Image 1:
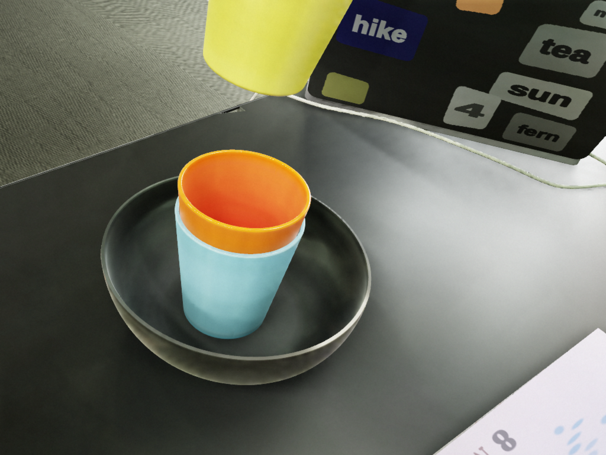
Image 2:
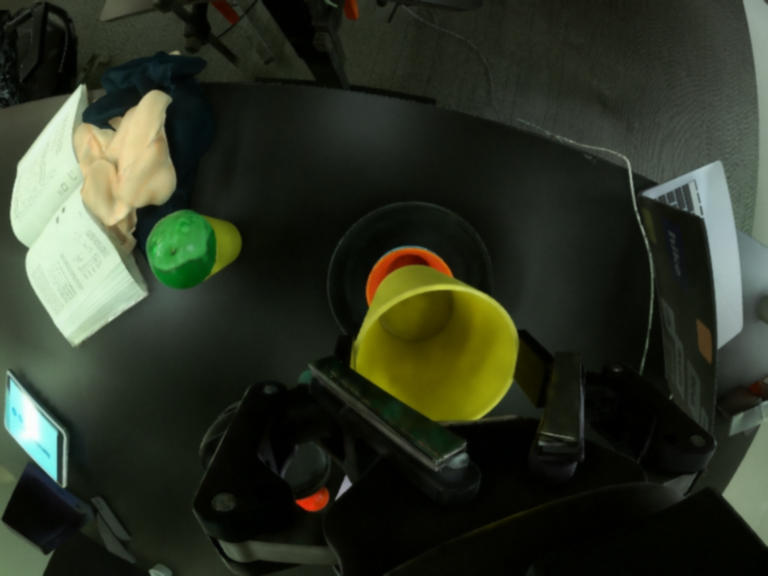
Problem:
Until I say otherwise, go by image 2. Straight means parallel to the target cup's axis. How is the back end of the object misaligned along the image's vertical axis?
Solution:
Tilted down

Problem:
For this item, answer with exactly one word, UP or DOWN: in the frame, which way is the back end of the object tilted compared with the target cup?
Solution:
DOWN

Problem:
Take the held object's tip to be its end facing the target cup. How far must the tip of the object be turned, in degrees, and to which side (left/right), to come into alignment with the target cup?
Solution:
6 degrees, right

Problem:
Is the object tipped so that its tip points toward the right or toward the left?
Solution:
Its tip points toward the left.

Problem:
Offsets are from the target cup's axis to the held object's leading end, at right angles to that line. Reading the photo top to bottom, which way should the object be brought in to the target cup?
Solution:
Toward the bottom

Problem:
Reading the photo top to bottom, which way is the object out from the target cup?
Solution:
Toward the top
